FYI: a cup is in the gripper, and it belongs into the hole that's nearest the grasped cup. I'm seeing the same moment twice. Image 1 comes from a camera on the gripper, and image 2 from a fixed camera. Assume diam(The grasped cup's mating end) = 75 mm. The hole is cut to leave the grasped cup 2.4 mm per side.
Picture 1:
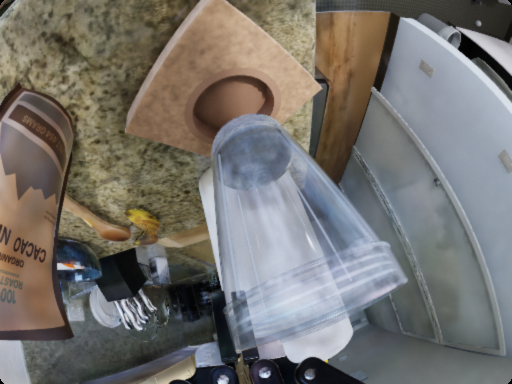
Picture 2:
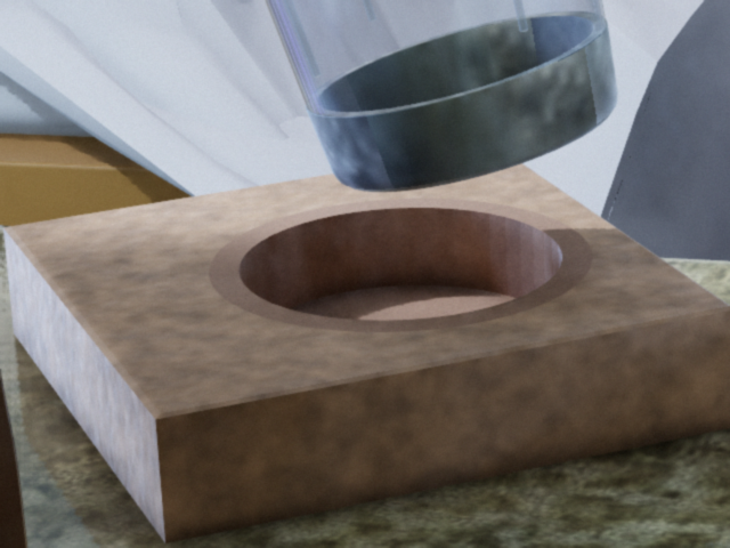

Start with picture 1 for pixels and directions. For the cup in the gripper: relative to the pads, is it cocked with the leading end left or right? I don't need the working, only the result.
Left

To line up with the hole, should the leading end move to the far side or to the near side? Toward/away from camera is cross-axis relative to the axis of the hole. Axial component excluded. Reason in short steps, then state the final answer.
Picture 1: leading end at [249, 146], hole at [234, 111]
Picture 2: leading end at [477, 143], hole at [400, 260]
Let g be the gap along the axis, d the offset away from picture 1's camera, and s the offset to the right in picture 1
s ≈ 0.7 mm
In picture 1 it looks 35.5 mm out along the axis: 0.66 g + 0.75 d = 35.5
In picture 2 it looks 27.5 mm out along the axis: 0.94 g - 0.07 d + 0.34 s = 27.5
Solving: g = 30.5 mm, d = 20.5 mm
=> Near side

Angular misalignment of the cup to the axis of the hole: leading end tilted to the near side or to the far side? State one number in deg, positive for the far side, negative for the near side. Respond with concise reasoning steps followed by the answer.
If it were straight, the cup would be seen about 51° from end-on
It's seen about 38° from end-on
Its back end leans 51 - 38 = 13° to the near side, so its leading end points to the far side
=> 13

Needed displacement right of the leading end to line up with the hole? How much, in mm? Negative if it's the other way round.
-0.7

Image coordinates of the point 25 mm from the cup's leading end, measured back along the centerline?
[256, 162]

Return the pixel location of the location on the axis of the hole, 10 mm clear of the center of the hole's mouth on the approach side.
[237, 117]

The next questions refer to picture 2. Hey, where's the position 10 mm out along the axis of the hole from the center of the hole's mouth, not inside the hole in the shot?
[398, 222]

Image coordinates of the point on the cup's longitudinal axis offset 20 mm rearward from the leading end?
[456, 65]

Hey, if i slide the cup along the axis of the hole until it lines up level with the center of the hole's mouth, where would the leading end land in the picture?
[482, 262]

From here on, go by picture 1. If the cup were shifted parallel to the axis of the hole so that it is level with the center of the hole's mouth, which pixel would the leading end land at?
[240, 124]

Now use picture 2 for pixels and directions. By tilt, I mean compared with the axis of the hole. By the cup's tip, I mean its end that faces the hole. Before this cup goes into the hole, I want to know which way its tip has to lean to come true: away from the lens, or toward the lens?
Away from the lens
